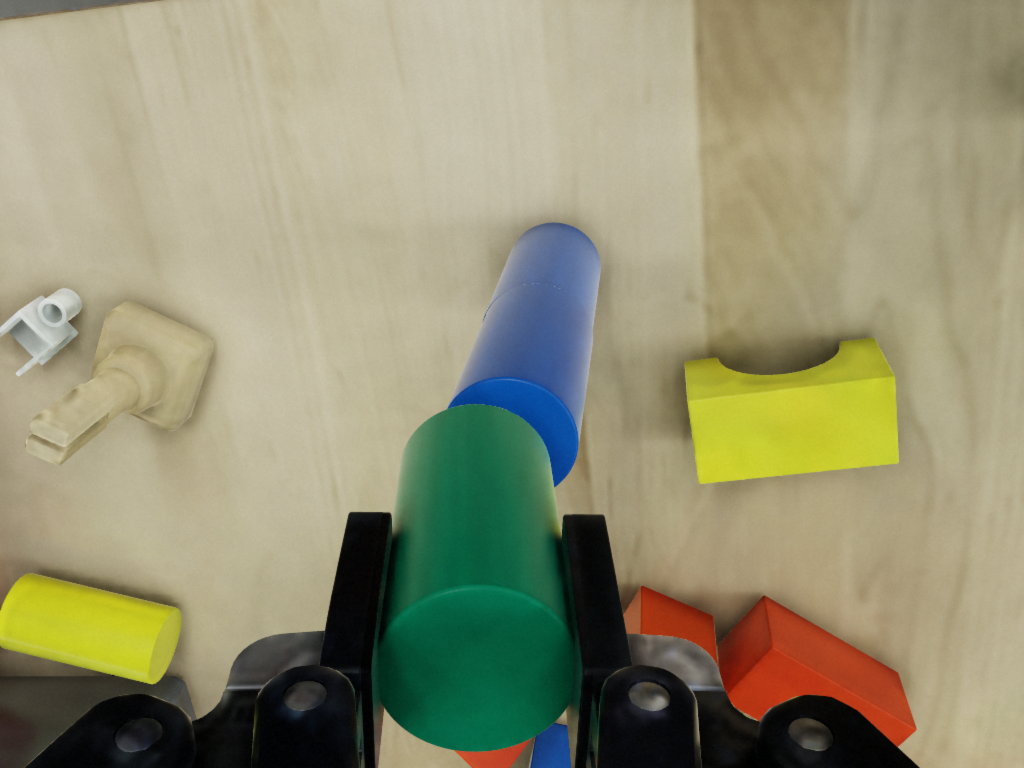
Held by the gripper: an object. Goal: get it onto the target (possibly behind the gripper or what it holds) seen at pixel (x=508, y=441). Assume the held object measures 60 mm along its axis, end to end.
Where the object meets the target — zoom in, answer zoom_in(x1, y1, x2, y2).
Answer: zoom_in(170, 188, 750, 768)
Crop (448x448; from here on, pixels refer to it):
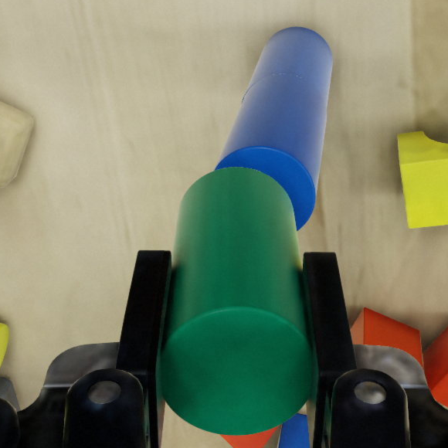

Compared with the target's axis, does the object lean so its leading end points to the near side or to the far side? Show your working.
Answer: Leading end at (236, 218)
50 mm back along its center line: (236, 342)
If it were straight, that would be at (196, 346)
The difference has a component of 12.5 px to the near side
At about 4.05 px/mm, that's 12.5 / 4.05 = 3.1 mm
Its back end leans asin(3.1 / 50) = 4° that way, so its leading end points to the far side
So: Far side

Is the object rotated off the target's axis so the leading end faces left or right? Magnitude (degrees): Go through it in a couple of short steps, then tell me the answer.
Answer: Leading end at (236, 218)
50 mm back along its center line: (236, 342)
If it were straight, that would be at (196, 346)
The difference has a component of 38.0 px right
At about 5.15 px/mm, that's 38.0 / 5.15 = 7.4 mm
Its back end leans asin(7.4 / 50) = 9° that way, so its leading end points left
So: Left, 9°
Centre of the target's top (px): (261, 195)
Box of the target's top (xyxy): [209, 147, 314, 241]
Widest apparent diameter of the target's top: 108 px
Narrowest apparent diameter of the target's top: 93 px
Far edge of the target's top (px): (248, 239)
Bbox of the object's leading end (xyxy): [177, 166, 294, 268]
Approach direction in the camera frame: [0.12, -0.42, 0.90]
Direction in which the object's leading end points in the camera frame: [-0.04, -0.40, 0.92]
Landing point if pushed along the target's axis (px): (245, 187)
